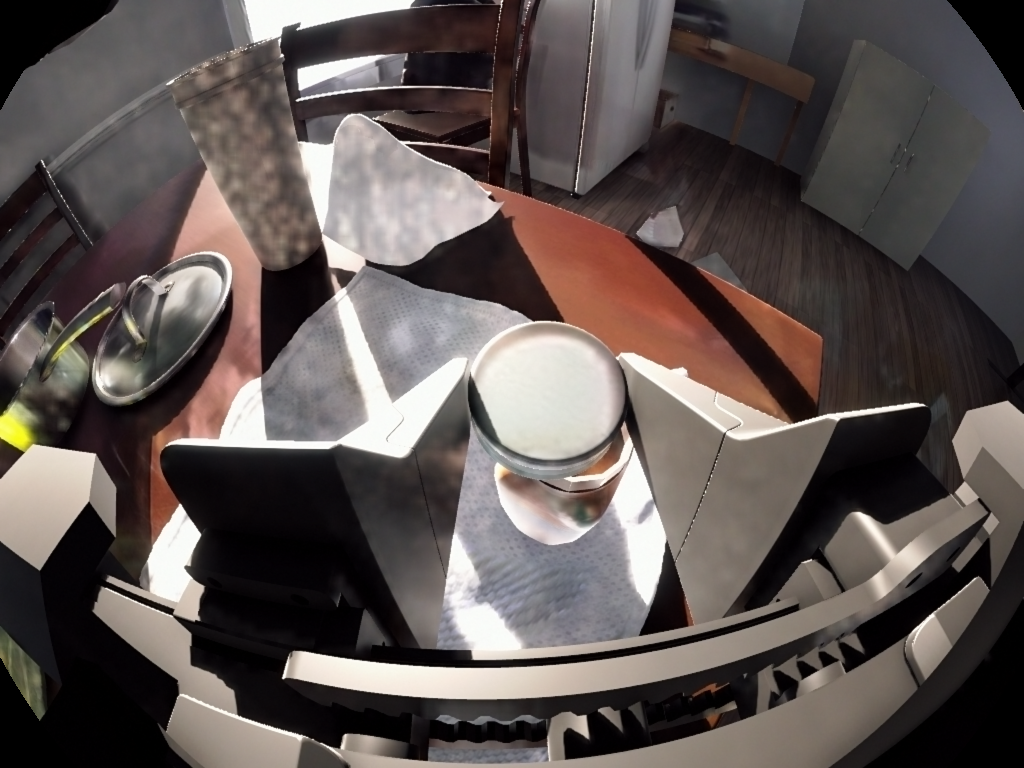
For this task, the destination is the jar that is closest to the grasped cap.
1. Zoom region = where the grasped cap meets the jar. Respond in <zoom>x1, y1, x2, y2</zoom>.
<zoom>370, 210, 710, 550</zoom>
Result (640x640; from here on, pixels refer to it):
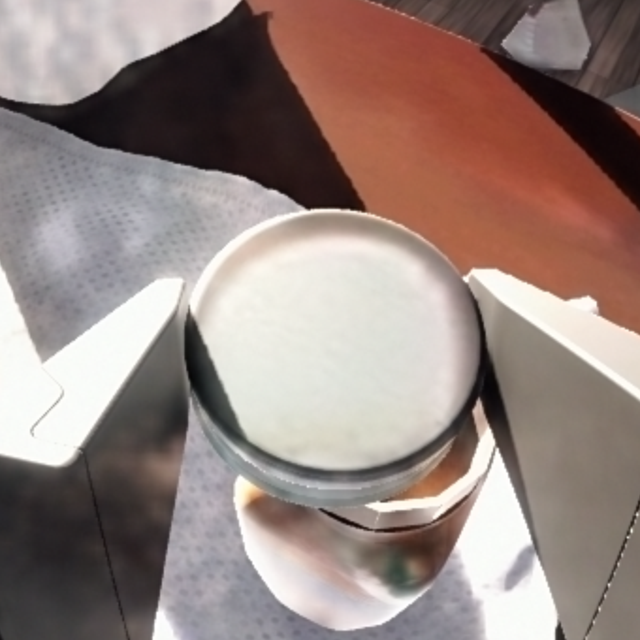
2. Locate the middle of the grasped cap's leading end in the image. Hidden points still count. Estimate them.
(330, 371)
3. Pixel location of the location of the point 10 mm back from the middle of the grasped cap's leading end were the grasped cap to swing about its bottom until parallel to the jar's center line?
(336, 335)
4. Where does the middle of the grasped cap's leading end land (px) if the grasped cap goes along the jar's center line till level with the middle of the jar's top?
(326, 396)
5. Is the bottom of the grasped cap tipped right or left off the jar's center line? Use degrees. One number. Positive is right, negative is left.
-1
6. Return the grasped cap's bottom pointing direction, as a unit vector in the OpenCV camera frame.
[-0.01, 0.47, 0.88]
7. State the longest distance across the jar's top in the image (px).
222 px
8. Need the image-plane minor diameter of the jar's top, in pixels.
196 px
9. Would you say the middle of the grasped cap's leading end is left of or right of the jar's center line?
left
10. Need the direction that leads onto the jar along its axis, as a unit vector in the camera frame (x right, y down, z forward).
[-0.01, 0.54, 0.84]
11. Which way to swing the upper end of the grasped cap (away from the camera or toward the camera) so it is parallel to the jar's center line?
away
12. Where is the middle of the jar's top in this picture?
(392, 404)
